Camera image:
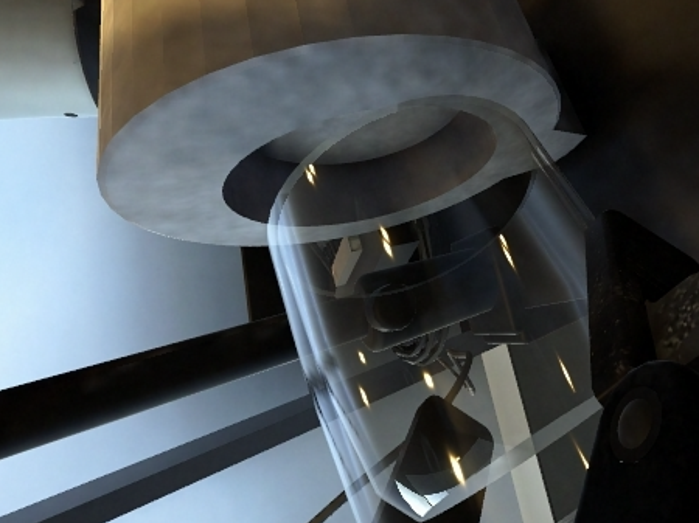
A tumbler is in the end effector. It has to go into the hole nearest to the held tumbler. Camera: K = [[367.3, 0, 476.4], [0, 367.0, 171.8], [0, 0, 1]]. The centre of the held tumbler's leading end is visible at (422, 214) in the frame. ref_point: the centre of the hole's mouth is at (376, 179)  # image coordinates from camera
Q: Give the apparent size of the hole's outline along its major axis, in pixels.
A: 280 px
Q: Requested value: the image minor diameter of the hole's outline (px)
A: 107 px
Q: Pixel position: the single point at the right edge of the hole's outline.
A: (495, 149)
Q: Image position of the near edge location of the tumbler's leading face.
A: (390, 105)
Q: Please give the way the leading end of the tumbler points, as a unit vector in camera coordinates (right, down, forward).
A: [-0.45, -0.64, 0.62]
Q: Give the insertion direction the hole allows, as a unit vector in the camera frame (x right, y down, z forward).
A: [-0.31, -0.89, 0.33]
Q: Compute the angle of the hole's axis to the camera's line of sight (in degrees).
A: 68 deg
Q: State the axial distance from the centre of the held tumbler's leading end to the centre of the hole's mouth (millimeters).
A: 16.4 mm
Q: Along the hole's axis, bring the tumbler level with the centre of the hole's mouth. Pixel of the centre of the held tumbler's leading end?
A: (408, 163)
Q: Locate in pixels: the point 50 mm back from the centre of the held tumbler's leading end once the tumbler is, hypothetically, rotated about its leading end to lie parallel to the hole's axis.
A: (477, 408)
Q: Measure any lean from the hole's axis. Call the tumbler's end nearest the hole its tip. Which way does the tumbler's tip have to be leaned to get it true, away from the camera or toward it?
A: Toward
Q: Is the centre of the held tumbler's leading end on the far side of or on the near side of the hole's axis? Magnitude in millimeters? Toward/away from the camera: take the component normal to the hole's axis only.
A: near side, 6.4 mm
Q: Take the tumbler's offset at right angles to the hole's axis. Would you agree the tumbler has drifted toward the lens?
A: Yes
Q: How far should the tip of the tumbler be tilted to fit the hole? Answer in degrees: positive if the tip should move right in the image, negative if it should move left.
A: +7°
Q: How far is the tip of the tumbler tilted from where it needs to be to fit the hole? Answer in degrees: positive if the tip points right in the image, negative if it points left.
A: -7°
